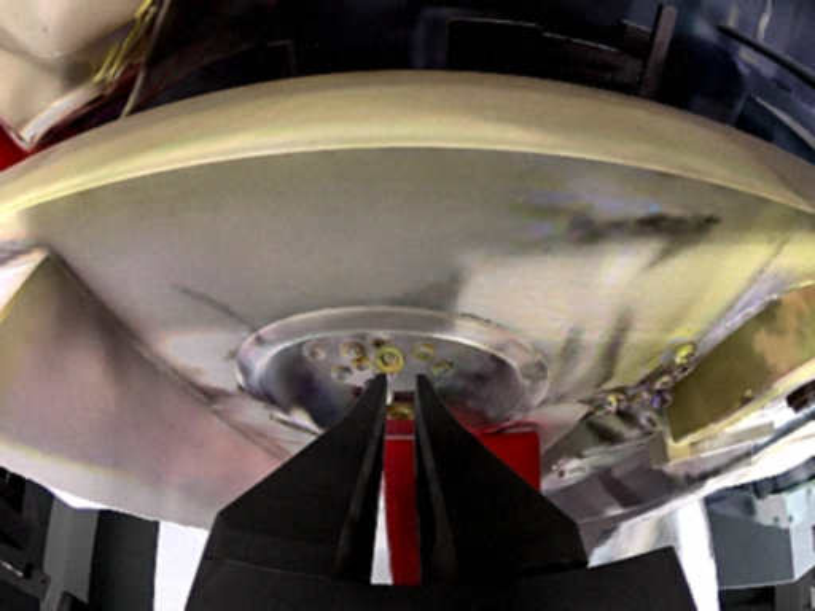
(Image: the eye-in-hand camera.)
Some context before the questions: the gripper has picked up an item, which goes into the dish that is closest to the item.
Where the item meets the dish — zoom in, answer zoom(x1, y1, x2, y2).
zoom(170, 121, 660, 611)
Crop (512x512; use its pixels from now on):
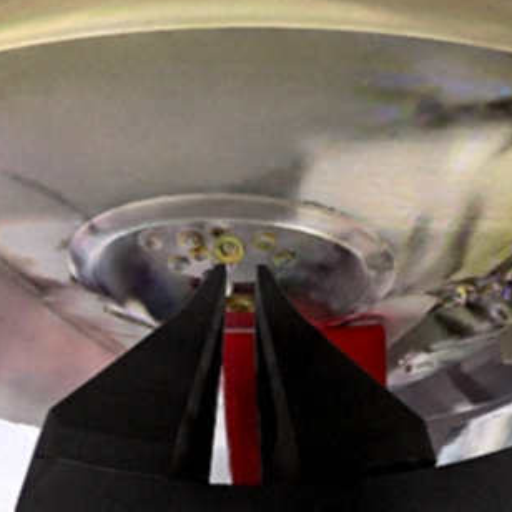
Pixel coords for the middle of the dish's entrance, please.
(230, 295)
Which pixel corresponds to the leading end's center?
(240, 298)
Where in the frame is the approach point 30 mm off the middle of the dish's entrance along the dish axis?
(226, 382)
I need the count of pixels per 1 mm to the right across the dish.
2.9
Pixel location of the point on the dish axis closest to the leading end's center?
(230, 303)
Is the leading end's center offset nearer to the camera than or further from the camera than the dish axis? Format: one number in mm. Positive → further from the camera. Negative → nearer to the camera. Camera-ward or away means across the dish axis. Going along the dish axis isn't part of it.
-5.0
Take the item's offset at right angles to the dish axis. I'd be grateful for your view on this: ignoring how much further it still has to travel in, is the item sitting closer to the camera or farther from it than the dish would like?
closer
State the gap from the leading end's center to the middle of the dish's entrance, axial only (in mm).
2.8
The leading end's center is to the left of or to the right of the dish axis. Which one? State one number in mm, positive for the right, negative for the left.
3.5
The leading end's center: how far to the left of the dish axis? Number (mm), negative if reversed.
-3.5
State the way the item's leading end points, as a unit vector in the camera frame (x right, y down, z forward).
[0.02, -0.81, 0.59]
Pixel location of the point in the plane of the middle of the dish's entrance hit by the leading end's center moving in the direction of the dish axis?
(241, 290)
